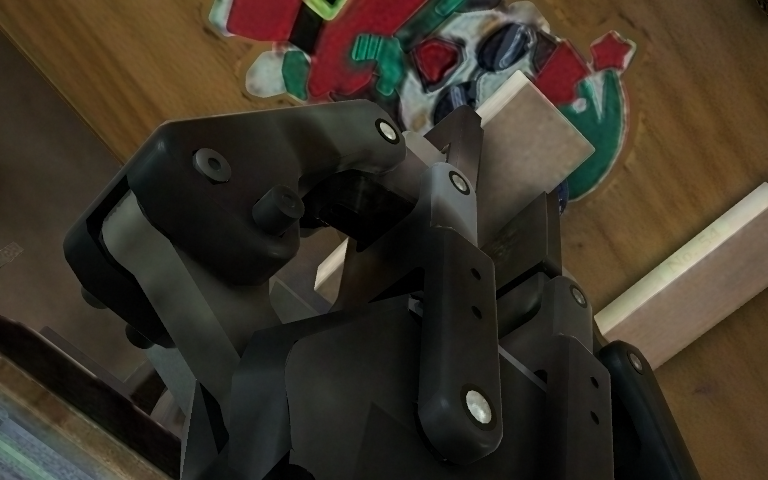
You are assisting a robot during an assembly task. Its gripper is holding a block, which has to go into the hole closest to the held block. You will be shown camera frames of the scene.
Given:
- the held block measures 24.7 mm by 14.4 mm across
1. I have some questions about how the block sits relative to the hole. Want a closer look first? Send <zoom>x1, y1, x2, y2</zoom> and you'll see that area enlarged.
<zoom>220, 30, 670, 480</zoom>
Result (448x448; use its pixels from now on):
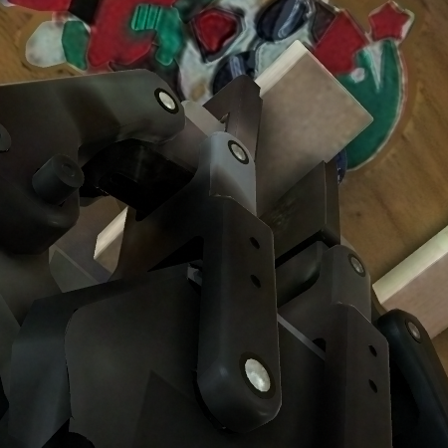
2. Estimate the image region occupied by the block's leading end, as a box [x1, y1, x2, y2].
[92, 235, 160, 315]
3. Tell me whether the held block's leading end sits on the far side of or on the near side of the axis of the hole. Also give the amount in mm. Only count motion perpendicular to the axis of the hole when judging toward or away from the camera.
far side, 4.8 mm
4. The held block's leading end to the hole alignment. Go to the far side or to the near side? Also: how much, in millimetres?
near side, 4.8 mm
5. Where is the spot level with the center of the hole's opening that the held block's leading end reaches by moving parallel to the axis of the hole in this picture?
(101, 299)
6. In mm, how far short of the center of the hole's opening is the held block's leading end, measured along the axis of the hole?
10.8 mm
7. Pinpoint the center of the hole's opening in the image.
(87, 294)
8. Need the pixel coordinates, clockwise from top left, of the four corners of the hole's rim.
(55, 249), (126, 310), (120, 342), (43, 277)
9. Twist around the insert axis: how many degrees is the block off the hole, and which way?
3°, counterclockwise
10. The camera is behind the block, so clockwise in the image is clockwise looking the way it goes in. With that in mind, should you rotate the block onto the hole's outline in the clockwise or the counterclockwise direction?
Rotate it in the clockwise direction.
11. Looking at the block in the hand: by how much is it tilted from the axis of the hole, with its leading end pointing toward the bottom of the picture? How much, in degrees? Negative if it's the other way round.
1
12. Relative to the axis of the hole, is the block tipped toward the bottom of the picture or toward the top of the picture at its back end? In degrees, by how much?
up, 1°
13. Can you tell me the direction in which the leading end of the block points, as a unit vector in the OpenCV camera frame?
[-0.69, 0.67, 0.28]
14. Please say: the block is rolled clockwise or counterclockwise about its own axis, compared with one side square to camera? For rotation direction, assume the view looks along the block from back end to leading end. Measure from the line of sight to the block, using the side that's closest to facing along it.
counterclockwise
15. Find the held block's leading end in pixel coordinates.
(128, 274)
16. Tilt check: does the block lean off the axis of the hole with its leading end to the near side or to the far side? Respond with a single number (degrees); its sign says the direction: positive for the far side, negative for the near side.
-1
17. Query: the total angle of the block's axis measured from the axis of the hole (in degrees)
1°
